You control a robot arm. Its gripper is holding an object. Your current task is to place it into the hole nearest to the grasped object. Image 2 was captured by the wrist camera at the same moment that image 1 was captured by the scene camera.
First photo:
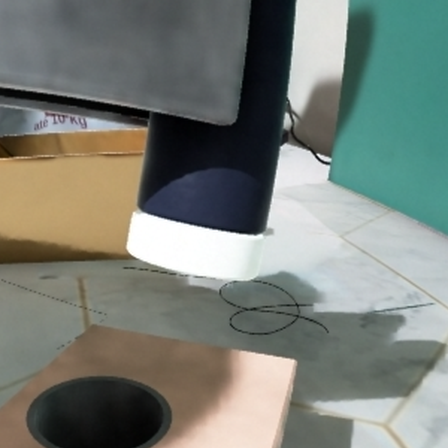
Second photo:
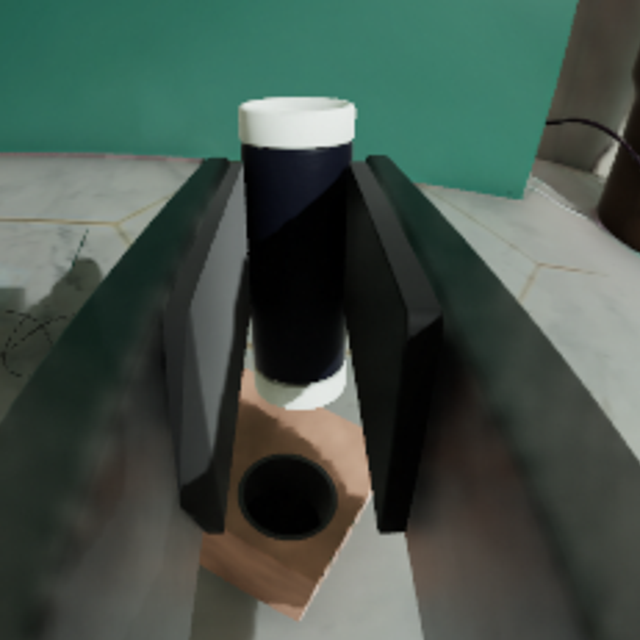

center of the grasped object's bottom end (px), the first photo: (192, 263)
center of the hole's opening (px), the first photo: (99, 413)
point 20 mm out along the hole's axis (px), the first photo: (97, 299)
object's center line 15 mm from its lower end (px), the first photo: (210, 158)
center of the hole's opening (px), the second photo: (287, 495)
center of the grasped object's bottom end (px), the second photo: (299, 382)
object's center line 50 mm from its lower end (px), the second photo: (297, 143)
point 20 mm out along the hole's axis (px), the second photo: (298, 449)
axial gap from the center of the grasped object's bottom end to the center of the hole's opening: 24.7 mm
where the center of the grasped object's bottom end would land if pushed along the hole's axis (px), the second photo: (287, 446)
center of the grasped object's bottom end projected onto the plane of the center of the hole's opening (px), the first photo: (183, 407)
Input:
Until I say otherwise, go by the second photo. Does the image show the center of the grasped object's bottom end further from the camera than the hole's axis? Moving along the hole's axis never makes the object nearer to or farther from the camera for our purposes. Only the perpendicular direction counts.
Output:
yes
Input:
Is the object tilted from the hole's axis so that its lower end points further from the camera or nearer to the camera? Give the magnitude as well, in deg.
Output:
nearer, 11°
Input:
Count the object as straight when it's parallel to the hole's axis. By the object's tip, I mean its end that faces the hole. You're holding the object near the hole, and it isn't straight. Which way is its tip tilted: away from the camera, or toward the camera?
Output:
toward
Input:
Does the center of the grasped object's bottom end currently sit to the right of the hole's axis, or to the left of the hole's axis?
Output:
left
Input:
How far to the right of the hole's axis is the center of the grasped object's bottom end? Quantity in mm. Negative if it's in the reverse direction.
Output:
-2.4
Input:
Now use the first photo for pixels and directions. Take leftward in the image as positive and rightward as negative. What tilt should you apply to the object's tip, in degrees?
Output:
-10°
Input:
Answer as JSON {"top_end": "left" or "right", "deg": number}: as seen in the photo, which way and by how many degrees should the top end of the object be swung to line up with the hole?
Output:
{"top_end": "left", "deg": 10}
